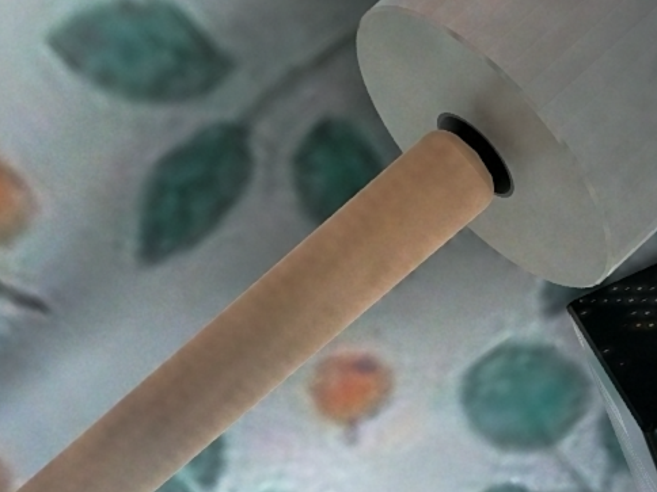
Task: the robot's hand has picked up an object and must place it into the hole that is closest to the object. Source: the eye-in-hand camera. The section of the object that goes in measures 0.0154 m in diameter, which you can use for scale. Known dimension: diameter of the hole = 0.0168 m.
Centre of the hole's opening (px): (474, 155)
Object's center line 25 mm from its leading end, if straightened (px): (363, 252)
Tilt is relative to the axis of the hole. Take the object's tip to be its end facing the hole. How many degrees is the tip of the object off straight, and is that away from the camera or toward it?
15°, toward the camera
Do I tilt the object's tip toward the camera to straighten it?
No.
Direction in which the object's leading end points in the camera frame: [0.75, -0.65, -0.12]
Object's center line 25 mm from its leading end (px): (359, 254)
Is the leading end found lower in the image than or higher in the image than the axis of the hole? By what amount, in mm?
0.2 mm higher
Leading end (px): (476, 152)
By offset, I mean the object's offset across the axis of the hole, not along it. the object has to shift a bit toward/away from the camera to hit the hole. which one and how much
away, 10.6 mm
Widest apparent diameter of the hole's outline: 98 px
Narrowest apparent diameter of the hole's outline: 36 px
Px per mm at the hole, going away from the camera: 2.1
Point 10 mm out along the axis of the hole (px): (432, 193)
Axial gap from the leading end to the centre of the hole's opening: 3.4 mm
